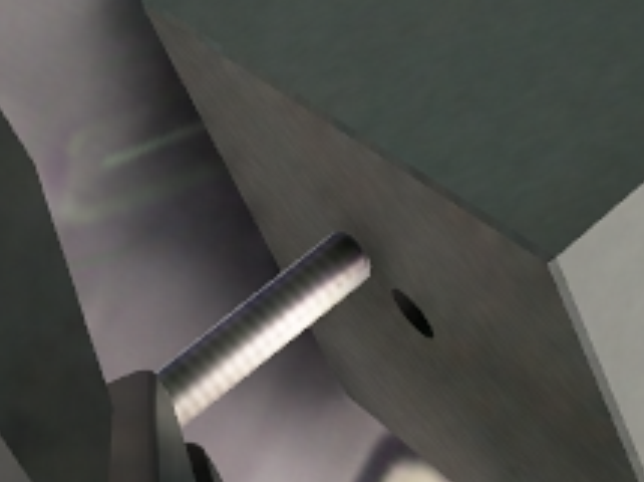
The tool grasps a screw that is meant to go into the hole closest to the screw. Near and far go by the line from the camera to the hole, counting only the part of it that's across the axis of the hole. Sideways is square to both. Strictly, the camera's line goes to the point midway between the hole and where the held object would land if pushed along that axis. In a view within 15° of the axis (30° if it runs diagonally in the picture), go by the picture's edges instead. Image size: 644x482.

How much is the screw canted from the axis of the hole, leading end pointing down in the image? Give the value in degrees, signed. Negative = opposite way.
1
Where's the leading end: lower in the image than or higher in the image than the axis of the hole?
higher
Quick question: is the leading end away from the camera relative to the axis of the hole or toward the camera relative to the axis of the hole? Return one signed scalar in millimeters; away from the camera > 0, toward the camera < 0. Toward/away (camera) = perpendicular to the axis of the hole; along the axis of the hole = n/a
-4.1
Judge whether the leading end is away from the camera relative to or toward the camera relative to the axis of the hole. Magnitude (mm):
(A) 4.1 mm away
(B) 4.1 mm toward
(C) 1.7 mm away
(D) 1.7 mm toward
B
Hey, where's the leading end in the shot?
(356, 250)
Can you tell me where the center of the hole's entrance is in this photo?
(412, 313)
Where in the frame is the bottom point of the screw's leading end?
(374, 272)
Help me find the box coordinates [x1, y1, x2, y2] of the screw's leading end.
[338, 227, 375, 272]
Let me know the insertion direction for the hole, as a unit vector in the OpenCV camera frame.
[0.77, -0.56, 0.31]
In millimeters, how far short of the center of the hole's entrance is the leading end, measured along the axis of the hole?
1.4 mm
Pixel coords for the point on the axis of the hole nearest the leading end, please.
(401, 322)
